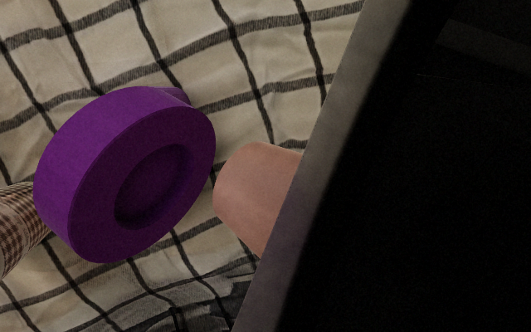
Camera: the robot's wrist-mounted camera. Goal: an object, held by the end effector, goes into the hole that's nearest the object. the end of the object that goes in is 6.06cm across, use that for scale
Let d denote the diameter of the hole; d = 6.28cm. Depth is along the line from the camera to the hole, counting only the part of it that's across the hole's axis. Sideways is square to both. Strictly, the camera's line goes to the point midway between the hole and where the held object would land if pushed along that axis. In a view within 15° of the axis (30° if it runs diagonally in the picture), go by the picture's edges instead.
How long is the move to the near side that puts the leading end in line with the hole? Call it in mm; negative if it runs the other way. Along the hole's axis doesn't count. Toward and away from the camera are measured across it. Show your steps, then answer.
Leading end at (245, 181), hole at (159, 187)
Gap along the axis ≈ 41.0 mm
Pushed straight in, it lands at (199, 153)
Its miss has a component of 12.8 px to the far side
Scale that way ≈ 0.8 px/mm
Offset = 12.8 / 0.8 = 16.0 mm
=> 16.0
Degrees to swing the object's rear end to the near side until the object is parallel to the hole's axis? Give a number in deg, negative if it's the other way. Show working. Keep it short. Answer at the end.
If it were straight, the object would be seen about 70° from end-on
It's seen about 53° from end-on
Its rear end leans 70 - 53 = 17° to the near side, so its leading end points to the far side
=> -17
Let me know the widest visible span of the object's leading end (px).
87 px
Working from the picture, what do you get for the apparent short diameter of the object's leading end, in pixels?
52 px
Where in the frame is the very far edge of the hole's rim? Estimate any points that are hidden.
(181, 197)
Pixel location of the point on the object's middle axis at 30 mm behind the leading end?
(280, 201)
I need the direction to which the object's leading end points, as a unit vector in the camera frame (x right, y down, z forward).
[-0.73, -0.37, 0.57]
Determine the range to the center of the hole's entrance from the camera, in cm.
19.7 cm
